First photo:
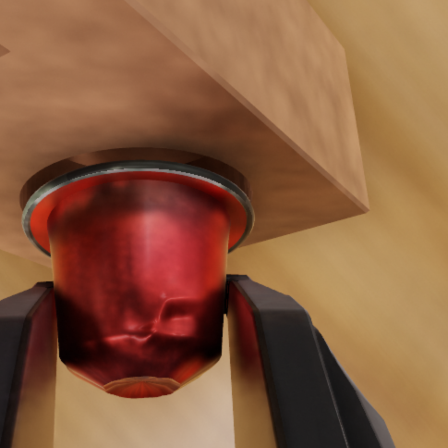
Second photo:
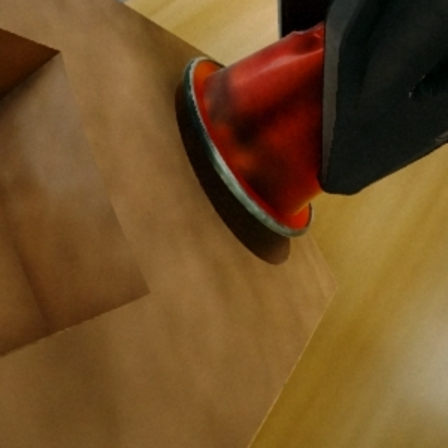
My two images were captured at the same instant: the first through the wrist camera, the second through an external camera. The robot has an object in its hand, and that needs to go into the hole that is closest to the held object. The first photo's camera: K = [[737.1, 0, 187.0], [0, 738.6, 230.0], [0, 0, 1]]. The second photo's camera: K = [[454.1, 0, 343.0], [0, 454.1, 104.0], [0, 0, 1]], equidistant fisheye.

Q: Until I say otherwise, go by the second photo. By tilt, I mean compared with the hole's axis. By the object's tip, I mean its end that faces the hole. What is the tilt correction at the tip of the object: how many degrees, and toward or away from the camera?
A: 4° toward the camera

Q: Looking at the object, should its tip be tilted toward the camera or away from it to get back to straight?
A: toward

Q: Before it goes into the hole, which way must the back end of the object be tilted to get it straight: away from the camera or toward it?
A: The back end must be tilted 4° away from the camera.

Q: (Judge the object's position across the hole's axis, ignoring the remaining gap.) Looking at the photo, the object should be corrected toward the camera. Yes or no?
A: No

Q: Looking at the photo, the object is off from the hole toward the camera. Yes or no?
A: Yes

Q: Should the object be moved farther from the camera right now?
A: Yes

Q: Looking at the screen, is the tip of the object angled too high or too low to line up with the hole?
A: Too low

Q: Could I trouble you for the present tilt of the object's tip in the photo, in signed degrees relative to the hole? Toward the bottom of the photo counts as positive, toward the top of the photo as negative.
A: +4°

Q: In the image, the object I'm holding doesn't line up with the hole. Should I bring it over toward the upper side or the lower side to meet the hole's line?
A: lower

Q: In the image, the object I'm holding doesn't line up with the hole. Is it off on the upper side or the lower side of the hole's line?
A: upper

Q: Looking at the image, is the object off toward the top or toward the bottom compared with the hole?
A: It's off toward the top of the image.
